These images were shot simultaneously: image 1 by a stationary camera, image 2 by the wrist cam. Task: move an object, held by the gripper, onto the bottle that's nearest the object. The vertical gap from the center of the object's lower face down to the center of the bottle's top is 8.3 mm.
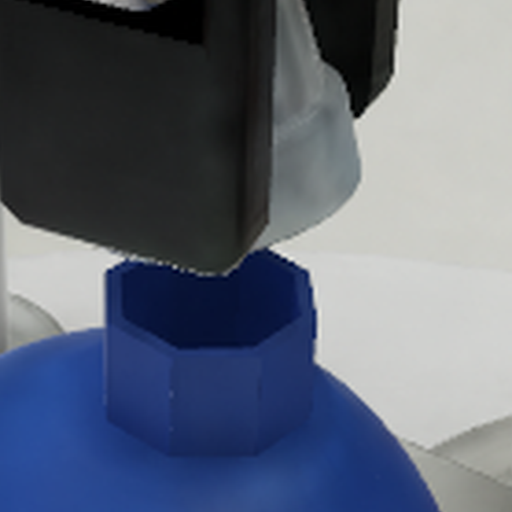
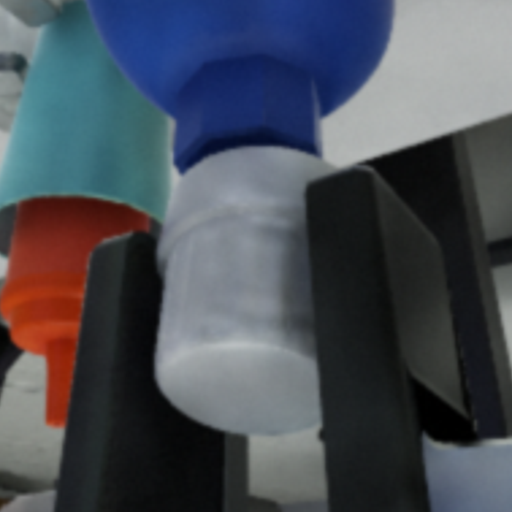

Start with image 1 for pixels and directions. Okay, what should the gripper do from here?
Swing the object's rear end 15.1 deg right and 8.1 deg to the near side, pivoting on its leading end. Shift the object 1 mm left and 3 mm to the near side. Then push it straight on.
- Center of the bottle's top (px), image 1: (211, 294)
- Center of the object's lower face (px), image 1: (225, 199)
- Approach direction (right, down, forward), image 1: [-0.13, 0.79, 0.60]
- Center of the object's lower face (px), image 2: (269, 220)
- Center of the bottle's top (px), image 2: (250, 169)
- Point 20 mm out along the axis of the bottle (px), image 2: (251, 317)
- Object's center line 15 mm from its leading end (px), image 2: (255, 321)
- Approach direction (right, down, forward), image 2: [0.01, -0.86, 0.52]
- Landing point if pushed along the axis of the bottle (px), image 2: (268, 162)
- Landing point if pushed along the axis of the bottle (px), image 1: (221, 277)
